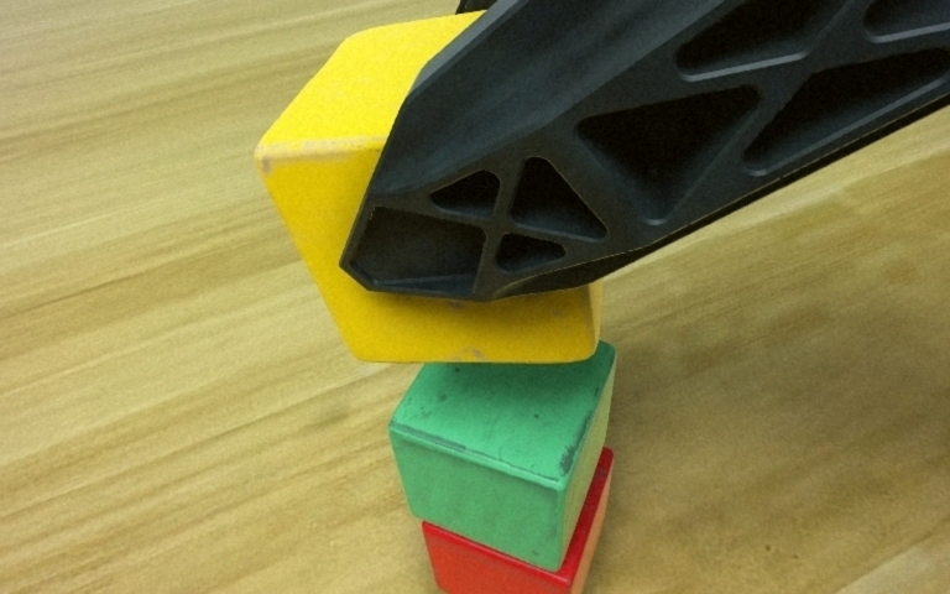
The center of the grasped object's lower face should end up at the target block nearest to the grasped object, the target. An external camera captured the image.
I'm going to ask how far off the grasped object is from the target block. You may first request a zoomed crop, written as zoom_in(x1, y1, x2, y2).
zoom_in(260, 64, 790, 594)
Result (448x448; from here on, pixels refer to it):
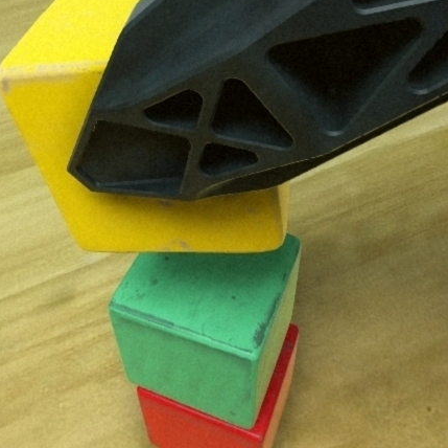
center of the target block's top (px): (208, 268)
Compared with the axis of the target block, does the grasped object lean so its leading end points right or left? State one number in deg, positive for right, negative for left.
8
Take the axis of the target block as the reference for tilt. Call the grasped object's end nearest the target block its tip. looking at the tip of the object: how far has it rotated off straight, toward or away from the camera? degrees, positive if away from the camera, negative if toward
-3°
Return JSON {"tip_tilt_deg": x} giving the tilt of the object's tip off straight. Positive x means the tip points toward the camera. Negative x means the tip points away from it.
{"tip_tilt_deg": 3}
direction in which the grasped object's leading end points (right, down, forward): [0.21, 0.73, 0.65]
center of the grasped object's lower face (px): (194, 184)
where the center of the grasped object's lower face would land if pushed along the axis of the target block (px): (200, 283)
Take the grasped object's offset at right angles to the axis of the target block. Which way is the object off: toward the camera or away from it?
Toward the camera, 4.6 mm.
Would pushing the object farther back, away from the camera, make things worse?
No
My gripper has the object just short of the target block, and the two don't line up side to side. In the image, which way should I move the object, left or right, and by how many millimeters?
Right, 2.1 mm
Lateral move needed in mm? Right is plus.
2.1 mm
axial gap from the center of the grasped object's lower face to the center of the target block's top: 34.6 mm
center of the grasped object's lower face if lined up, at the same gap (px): (203, 169)
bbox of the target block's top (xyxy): [103, 198, 304, 360]
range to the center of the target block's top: 14.4 cm
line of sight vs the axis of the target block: 38 deg
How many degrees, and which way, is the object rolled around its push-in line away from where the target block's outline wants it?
13° counterclockwise.
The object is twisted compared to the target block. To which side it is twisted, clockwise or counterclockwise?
Counterclockwise
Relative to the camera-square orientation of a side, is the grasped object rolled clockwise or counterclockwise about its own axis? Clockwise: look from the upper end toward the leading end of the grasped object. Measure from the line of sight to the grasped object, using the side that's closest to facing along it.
clockwise
